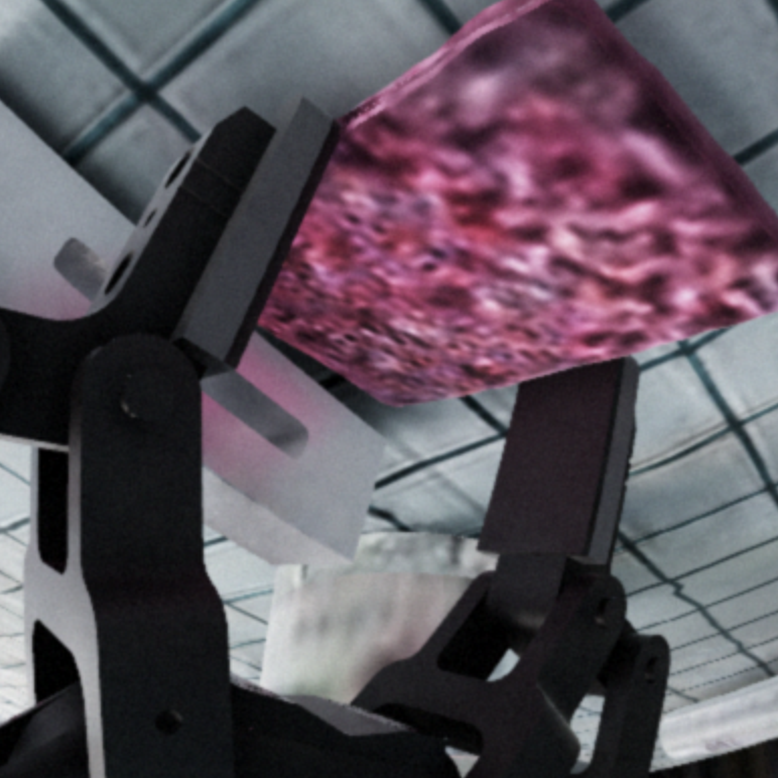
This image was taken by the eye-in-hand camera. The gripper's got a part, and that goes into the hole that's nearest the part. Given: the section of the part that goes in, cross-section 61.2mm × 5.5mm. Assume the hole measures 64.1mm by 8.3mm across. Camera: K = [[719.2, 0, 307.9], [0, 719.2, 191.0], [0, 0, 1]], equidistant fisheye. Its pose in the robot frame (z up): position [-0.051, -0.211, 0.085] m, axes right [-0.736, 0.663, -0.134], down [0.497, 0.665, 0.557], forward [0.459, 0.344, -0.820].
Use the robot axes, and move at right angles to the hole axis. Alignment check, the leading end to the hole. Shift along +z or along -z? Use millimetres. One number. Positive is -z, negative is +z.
-15.2
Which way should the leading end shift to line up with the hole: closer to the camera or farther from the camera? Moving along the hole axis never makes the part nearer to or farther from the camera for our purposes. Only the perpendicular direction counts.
Closer
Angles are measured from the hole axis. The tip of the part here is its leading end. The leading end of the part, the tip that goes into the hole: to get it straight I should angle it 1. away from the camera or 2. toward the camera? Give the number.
2
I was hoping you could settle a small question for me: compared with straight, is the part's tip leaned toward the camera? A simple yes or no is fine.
No
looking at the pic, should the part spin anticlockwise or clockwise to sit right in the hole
clockwise
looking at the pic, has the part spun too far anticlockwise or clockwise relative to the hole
anticlockwise
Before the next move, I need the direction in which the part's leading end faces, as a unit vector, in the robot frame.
[0.93, 0.13, -0.35]
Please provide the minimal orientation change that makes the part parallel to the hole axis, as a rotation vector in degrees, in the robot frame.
[-2, -8, -7]
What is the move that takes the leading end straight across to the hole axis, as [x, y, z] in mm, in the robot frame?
[3.3, -14.8, 15.2]
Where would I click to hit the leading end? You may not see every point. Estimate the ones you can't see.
(287, 335)
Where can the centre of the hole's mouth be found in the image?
(191, 358)
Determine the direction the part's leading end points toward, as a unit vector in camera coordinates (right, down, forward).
[-0.55, 0.35, 0.76]
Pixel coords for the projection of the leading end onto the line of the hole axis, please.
(207, 353)
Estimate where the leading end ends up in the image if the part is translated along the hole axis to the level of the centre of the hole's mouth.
(272, 341)
